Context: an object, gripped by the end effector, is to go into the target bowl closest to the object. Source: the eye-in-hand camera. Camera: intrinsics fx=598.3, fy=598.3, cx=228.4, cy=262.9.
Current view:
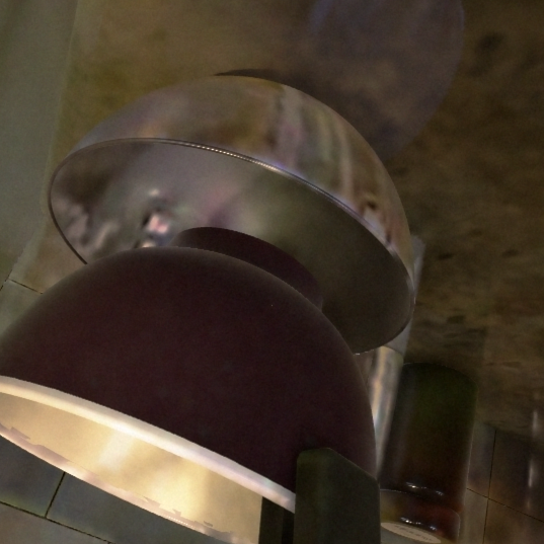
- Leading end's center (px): (243, 278)
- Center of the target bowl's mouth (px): (222, 272)
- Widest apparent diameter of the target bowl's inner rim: 378 px
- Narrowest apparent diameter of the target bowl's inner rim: 175 px
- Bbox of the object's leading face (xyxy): [168, 226, 323, 322]
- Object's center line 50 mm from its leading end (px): (180, 426)
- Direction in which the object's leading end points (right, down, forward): [0.35, -0.80, 0.48]
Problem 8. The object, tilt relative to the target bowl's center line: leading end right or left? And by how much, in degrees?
Right, 3.0 degrees
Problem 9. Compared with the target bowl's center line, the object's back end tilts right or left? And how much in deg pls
Left, 3.0 degrees
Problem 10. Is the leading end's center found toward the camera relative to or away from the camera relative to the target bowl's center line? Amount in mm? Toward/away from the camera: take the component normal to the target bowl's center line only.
Toward, 6.7 mm
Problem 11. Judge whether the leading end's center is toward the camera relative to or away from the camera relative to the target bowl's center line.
Toward
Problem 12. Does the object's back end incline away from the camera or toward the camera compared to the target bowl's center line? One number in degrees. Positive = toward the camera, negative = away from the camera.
1.3
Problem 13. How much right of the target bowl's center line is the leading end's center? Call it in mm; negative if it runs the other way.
7.2
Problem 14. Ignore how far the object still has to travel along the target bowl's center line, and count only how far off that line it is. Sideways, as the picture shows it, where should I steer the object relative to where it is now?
Further left
